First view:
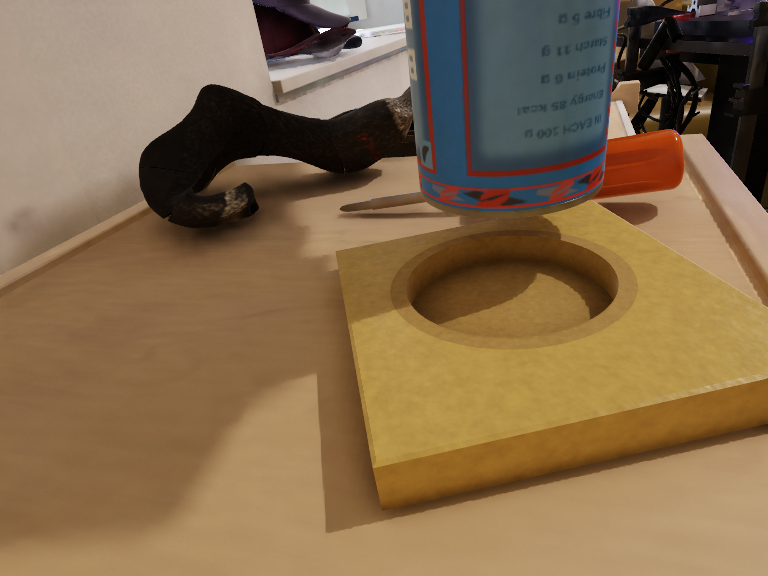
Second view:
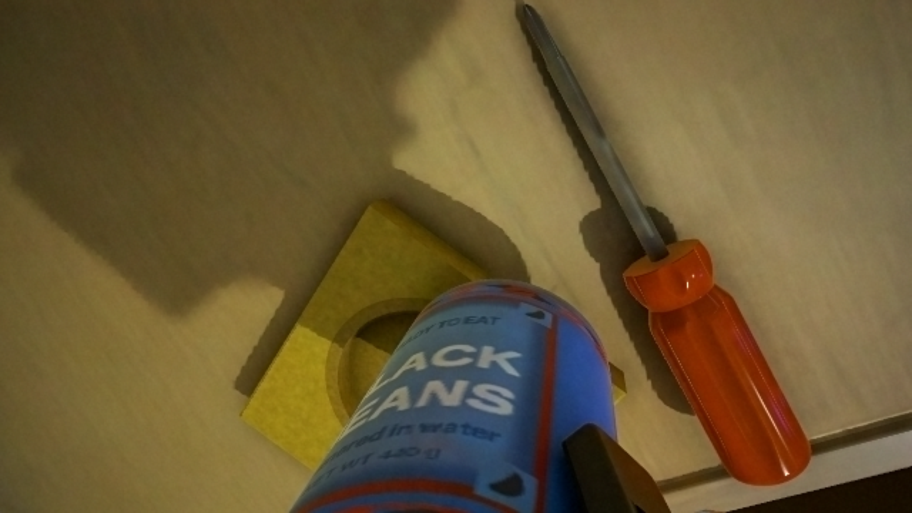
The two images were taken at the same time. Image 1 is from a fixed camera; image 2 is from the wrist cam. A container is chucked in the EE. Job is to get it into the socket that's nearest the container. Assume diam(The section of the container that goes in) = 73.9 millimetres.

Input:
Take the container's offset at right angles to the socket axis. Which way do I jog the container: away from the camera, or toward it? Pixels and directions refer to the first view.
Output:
toward
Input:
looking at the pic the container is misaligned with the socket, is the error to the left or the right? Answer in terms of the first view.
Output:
to the right
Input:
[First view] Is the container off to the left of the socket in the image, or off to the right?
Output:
It's off to the right.
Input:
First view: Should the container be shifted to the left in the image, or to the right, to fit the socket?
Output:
It should be shifted to the left.
